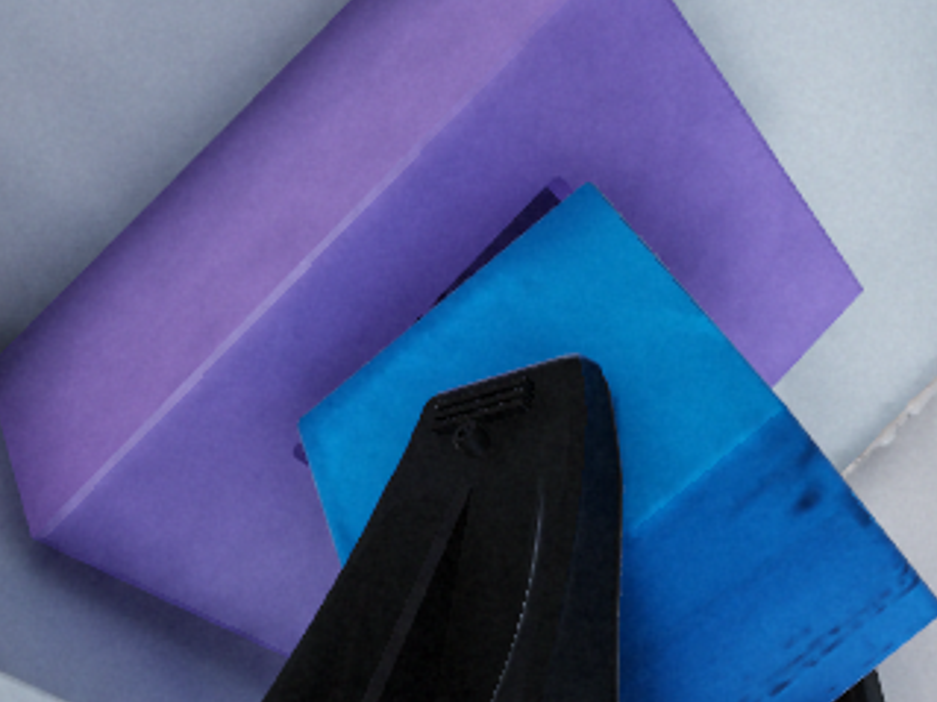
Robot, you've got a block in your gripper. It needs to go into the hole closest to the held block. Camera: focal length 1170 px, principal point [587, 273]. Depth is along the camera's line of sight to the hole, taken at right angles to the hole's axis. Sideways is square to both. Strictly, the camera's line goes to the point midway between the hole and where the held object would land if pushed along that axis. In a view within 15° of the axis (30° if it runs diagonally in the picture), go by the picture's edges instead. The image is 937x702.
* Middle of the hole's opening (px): [529, 402]
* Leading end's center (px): [541, 397]
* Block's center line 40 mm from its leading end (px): [668, 610]
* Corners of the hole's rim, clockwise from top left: [558, 172], [723, 360], [505, 592], [288, 453]
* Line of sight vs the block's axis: 43°
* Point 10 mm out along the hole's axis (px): [563, 438]
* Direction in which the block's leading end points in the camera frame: [-0.38, -0.51, 0.77]
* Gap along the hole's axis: 7.5 mm
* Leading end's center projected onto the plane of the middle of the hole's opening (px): [515, 370]

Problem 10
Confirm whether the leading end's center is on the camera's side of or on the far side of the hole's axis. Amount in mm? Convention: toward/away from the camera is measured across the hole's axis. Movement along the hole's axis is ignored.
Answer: Camera's side, 6.4 mm

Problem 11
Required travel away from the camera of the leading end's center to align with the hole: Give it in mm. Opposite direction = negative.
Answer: 6.4

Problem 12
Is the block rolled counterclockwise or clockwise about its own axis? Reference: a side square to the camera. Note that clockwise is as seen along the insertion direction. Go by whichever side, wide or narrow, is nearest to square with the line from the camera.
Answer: Counterclockwise

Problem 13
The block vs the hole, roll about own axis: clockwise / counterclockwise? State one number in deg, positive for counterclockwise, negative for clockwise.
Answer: -2
